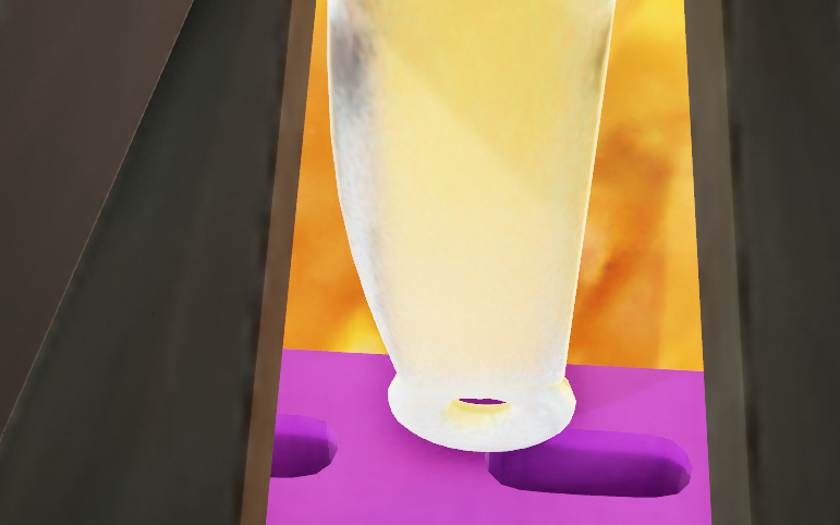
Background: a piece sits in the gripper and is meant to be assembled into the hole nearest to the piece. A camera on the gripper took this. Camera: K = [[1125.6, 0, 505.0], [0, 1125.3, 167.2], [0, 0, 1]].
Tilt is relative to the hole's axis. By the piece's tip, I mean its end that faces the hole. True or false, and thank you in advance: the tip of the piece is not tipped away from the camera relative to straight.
False
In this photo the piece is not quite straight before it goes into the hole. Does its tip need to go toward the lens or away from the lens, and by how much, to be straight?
Toward the lens, 11.5°
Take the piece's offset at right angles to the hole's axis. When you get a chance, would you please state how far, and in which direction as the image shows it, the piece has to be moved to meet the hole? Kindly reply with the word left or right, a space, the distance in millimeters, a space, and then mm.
right 13.7 mm
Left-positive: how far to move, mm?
-13.7 mm
